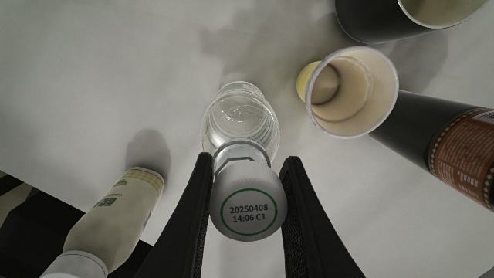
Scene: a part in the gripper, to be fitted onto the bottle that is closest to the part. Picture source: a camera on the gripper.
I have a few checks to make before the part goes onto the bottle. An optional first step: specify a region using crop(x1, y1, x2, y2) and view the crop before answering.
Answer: crop(180, 150, 290, 260)
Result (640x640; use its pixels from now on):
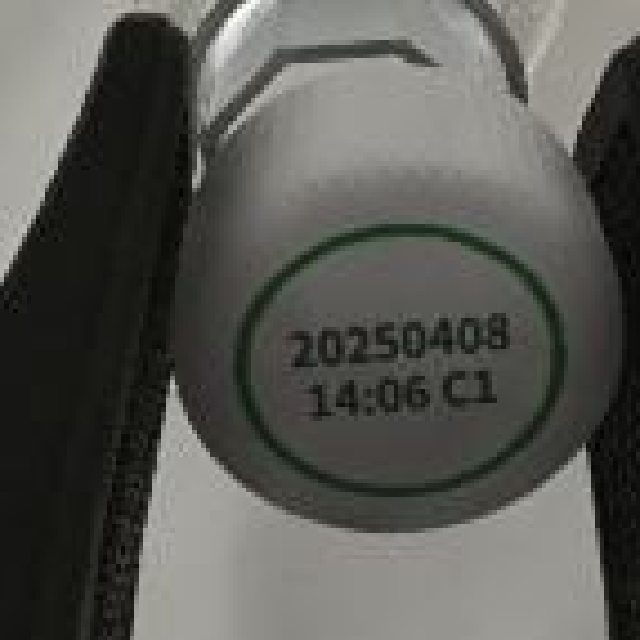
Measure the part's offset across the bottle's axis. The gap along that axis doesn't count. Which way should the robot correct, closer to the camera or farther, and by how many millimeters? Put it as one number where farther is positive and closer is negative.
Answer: -2.0 mm
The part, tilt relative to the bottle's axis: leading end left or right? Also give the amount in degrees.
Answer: 1° left
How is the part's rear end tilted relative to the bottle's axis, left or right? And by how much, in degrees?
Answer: 1° right
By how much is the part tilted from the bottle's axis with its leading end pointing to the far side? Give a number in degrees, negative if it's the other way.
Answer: -1
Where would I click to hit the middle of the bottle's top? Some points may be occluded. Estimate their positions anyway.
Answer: (354, 182)
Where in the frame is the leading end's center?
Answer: (390, 243)
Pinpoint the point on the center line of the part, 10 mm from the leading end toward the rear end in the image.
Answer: (397, 326)
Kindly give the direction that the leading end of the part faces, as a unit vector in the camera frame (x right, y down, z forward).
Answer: [-0.05, -0.35, 0.93]
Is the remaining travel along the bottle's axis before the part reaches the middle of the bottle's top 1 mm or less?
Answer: no
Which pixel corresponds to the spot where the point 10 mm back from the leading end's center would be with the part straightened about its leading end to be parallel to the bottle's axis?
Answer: (395, 324)
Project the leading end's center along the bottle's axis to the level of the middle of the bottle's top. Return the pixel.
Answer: (387, 203)
